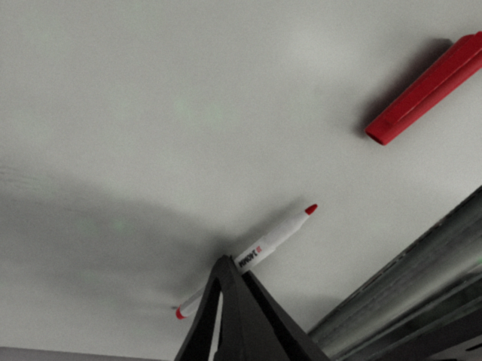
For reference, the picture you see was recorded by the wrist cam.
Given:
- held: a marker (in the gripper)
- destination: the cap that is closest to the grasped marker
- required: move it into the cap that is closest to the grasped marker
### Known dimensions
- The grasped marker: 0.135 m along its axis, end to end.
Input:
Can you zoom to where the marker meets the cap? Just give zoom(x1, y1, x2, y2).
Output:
zoom(260, 90, 430, 260)
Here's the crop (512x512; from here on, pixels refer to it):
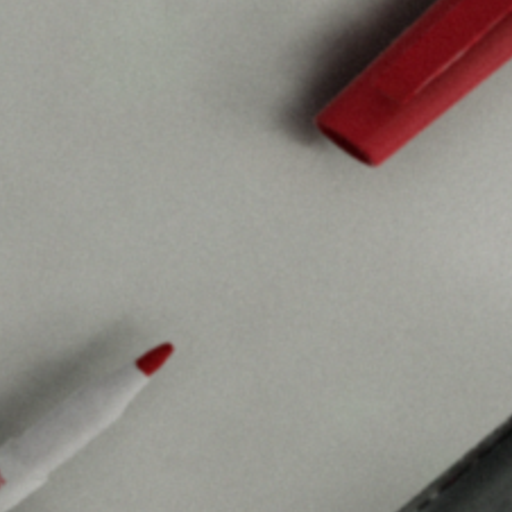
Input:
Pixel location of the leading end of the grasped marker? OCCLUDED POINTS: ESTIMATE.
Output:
[172, 344]
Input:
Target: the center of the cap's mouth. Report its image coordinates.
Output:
[343, 143]
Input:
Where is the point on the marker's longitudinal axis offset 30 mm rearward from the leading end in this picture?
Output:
[48, 443]
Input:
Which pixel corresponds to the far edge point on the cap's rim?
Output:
[340, 147]
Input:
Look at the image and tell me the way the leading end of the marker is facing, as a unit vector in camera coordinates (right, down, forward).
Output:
[0.64, -0.68, -0.37]
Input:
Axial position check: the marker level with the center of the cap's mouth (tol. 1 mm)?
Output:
No
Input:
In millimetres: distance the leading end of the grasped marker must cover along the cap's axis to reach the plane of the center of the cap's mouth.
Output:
38.5 mm
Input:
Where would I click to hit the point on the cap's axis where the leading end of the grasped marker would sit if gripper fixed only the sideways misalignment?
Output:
[144, 318]
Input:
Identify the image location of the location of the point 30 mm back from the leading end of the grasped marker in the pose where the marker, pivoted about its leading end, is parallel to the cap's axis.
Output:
[53, 443]
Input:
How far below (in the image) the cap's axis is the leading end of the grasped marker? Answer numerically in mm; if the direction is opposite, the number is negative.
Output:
6.2
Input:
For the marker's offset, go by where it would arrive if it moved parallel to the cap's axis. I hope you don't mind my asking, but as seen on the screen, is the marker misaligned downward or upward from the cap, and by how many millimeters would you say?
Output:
Downward, 6.2 mm
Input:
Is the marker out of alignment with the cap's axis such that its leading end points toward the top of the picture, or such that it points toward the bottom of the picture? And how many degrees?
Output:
Down, 1 deg
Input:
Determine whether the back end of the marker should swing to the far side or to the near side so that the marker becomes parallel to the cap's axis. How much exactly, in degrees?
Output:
Far side, 4 deg
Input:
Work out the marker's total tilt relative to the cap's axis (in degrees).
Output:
4 deg
